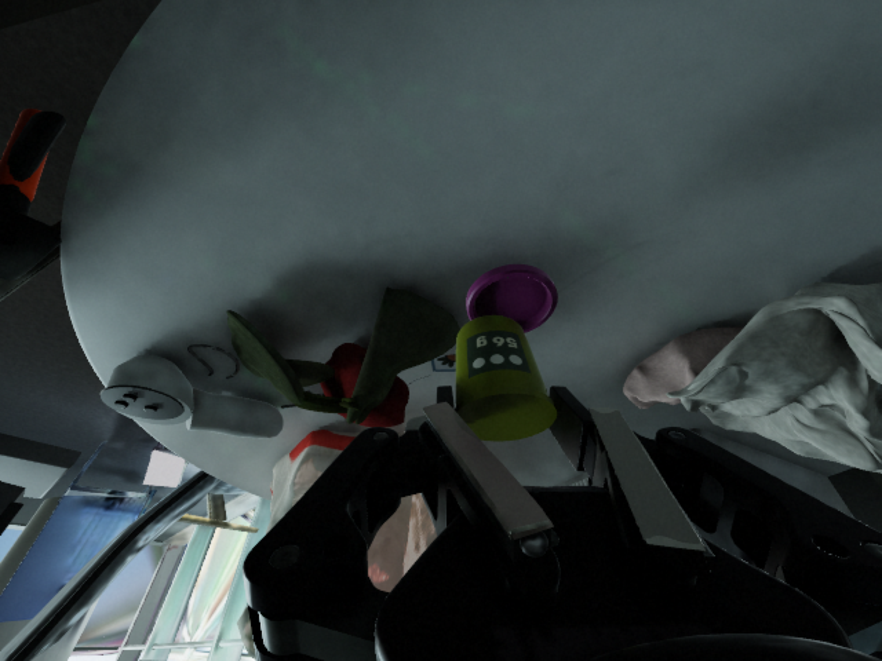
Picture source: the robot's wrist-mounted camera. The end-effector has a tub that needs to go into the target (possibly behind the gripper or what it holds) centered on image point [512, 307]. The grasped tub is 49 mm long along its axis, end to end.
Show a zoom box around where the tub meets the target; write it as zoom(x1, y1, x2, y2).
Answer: zoom(350, 200, 590, 440)
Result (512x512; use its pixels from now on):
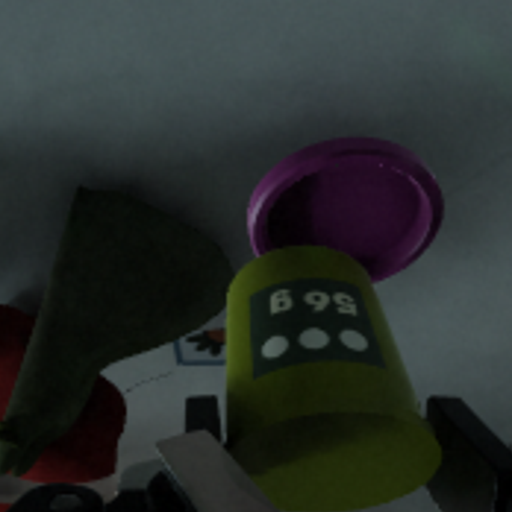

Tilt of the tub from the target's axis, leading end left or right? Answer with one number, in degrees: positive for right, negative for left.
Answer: 1

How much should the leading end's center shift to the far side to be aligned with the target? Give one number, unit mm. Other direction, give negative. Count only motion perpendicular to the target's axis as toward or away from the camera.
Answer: -7.0

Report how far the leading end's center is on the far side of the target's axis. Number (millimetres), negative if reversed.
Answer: 7.0

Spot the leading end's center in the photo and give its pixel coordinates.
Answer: (298, 292)

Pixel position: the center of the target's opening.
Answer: (346, 228)

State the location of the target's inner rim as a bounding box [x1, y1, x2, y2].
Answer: [264, 164, 428, 282]

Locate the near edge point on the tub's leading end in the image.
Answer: (287, 244)

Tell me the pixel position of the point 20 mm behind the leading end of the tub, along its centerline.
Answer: (306, 356)

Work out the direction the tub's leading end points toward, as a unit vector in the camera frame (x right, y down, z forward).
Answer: [0.00, -0.75, 0.66]

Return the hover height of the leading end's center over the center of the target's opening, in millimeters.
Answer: 13.1

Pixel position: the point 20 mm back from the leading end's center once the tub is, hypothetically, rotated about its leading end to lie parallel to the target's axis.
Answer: (307, 355)

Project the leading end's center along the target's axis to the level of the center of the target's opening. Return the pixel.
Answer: (293, 256)

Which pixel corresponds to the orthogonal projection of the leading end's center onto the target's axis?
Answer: (353, 265)
